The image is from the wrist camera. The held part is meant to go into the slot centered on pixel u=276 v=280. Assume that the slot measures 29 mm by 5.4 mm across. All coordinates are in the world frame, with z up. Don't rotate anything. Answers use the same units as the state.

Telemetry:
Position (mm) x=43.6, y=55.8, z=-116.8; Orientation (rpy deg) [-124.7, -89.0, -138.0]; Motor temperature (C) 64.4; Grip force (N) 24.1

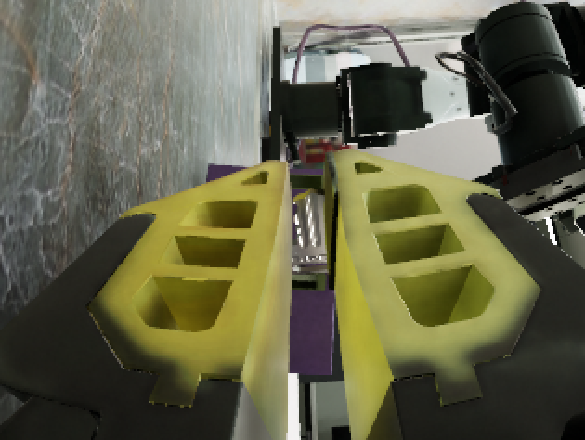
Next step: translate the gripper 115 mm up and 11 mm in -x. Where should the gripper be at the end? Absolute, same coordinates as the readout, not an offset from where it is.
x=32.6, y=55.8, z=-1.8
